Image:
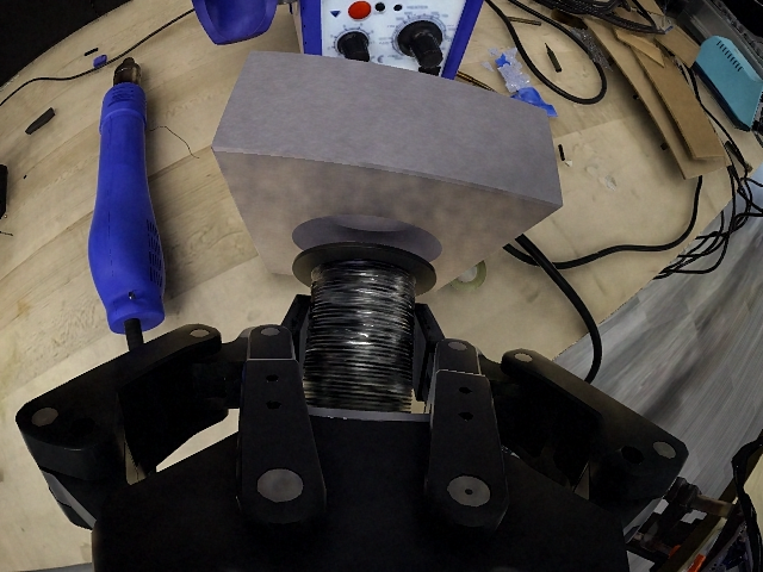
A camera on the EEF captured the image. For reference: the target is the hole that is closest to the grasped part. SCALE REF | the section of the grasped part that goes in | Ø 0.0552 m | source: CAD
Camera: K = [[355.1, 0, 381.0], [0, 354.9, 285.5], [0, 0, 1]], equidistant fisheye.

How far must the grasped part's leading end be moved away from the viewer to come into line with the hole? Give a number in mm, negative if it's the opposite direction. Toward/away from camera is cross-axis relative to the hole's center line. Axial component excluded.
-0.4
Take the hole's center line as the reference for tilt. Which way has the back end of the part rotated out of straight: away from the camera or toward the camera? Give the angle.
Toward the camera, 6°
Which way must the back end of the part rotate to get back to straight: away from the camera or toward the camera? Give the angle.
Away from the camera, 6°
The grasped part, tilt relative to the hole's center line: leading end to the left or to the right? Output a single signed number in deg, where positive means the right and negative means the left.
-1
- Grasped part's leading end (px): (364, 274)
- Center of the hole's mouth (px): (366, 246)
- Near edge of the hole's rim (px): (369, 215)
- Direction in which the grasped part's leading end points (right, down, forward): [0.06, -0.94, 0.34]
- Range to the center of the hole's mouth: 13.9 cm
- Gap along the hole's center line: 11.1 mm
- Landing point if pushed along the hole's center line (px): (366, 247)
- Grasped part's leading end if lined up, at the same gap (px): (363, 274)
